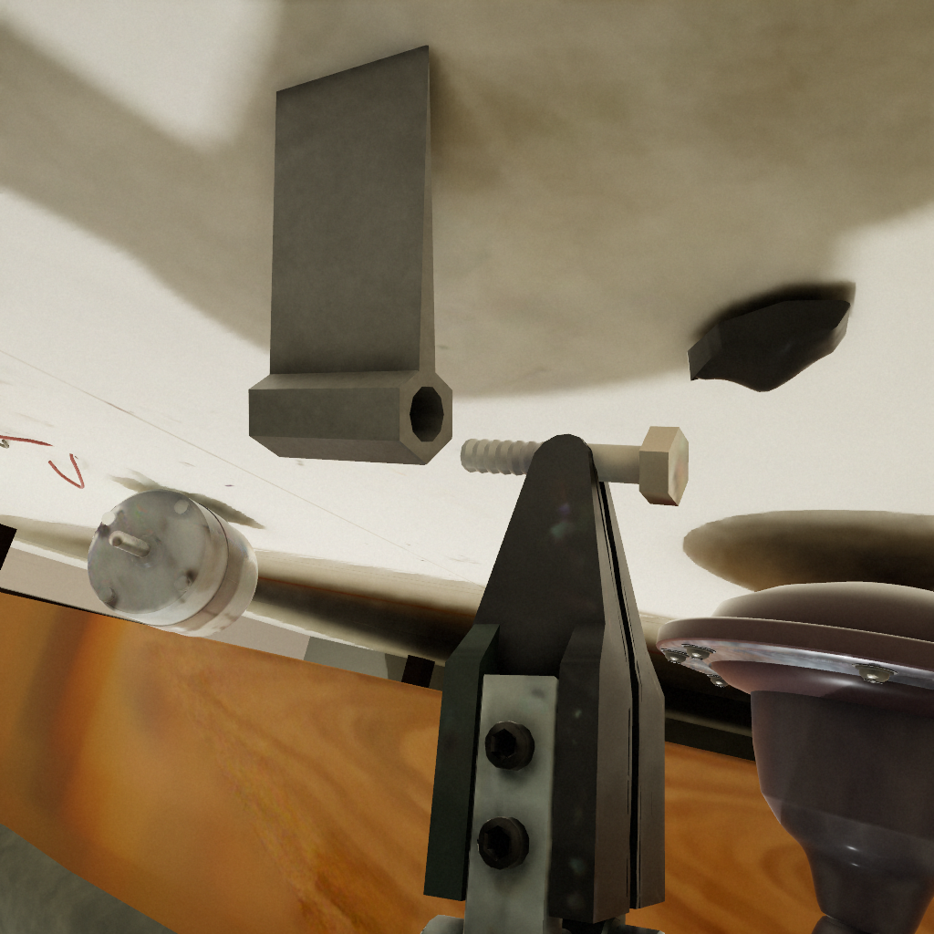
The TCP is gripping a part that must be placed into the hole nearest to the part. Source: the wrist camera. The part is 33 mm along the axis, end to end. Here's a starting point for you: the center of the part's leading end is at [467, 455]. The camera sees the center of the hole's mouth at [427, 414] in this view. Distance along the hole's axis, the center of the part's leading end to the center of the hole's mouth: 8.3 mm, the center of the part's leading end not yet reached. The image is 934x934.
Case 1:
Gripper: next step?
Swing the part's tail end 3.7° toward the camera, pivoting on its leading end. Shift the part 6 mm up in the image. Then push it straight in.
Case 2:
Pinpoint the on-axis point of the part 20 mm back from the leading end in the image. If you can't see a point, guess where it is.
[586, 461]
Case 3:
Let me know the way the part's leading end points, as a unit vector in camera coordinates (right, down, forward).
[-0.86, -0.06, 0.51]
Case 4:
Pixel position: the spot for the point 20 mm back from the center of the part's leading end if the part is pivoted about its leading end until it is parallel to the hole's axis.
[582, 460]
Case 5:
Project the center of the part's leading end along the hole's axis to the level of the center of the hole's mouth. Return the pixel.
[426, 453]
